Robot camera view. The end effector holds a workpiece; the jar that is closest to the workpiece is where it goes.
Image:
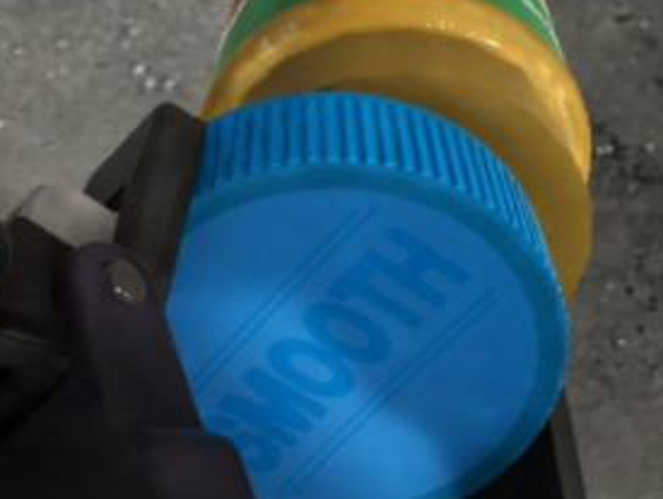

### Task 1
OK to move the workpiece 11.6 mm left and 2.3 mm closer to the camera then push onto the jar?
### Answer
No. That move goes the wrong way. Swing the workpiece's tail end 2.5 deg left and 3.1 deg farther from the camera, pivoting on its leading end. Shift the workpiece 11.6 mm right and 2.3 mm closer to the camera. Then push it straight on.
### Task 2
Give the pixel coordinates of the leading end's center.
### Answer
(327, 282)
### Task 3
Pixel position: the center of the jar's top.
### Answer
(396, 242)
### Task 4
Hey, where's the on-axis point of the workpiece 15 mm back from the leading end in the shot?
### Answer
(329, 342)
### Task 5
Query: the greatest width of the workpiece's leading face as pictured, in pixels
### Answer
433
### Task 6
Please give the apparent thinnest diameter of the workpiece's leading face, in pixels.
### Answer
350
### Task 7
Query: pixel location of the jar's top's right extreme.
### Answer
(594, 241)
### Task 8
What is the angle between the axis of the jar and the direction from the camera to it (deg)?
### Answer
38.4
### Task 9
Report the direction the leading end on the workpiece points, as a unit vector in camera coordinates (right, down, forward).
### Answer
[-0.03, -0.46, 0.89]
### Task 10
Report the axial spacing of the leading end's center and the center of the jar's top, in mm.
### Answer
7.2
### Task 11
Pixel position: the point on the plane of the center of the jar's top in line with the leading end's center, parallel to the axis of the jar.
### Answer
(327, 254)
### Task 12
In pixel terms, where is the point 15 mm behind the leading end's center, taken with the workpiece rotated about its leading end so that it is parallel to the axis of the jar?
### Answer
(325, 346)
